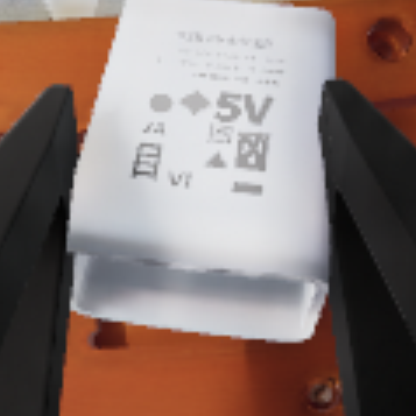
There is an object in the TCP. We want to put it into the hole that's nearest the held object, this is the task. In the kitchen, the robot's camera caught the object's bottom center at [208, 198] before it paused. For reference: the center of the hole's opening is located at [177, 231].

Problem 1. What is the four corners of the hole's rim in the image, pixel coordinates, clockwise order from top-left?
[77, 127], [260, 114], [286, 334], [88, 350]
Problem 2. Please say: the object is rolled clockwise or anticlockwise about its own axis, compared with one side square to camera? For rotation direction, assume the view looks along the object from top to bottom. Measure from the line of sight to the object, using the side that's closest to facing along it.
Clockwise
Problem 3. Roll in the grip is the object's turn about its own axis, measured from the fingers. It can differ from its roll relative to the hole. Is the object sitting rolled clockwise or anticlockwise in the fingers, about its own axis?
Clockwise
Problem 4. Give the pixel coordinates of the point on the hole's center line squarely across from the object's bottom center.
[177, 198]
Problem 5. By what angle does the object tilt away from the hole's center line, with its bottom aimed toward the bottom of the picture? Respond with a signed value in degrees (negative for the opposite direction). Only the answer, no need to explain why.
19
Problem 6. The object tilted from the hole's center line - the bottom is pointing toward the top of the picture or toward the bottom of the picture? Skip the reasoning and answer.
Down
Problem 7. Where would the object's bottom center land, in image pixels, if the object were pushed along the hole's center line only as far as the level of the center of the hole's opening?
[202, 231]
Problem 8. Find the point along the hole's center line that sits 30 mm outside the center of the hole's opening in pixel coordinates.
[177, 208]
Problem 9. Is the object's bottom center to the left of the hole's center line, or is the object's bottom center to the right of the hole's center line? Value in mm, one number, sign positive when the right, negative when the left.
4.9
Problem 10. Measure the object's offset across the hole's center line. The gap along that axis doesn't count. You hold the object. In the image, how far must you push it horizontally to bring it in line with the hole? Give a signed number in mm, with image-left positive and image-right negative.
+4.9 mm
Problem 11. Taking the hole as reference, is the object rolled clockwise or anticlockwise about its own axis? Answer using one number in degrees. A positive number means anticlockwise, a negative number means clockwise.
-13
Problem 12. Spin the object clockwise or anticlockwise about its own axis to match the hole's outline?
Anticlockwise
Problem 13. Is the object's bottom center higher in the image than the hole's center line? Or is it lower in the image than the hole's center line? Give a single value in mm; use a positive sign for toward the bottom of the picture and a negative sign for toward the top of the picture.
0.1
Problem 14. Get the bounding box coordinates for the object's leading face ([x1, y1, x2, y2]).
[72, 74, 320, 342]
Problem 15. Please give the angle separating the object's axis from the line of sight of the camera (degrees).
29 degrees
